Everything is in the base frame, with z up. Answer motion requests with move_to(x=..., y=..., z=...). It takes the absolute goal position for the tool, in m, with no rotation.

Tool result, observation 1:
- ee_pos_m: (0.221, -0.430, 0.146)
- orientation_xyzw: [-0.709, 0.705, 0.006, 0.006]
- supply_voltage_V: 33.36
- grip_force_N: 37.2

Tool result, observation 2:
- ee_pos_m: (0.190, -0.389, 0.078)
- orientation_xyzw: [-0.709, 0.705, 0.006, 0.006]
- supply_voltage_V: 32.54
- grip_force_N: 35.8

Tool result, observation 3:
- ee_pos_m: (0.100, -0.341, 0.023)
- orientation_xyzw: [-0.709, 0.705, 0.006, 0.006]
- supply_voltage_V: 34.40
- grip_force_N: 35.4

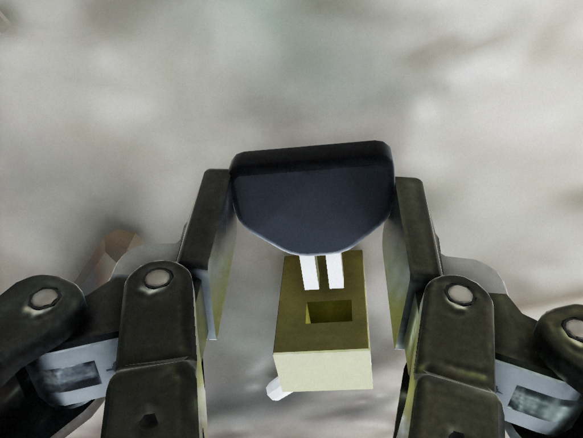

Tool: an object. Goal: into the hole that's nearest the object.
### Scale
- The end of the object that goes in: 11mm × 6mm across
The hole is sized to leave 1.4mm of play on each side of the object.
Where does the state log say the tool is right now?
(0.100, -0.341, 0.023)
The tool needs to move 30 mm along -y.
move_to(x=0.100, y=-0.371, z=0.023)
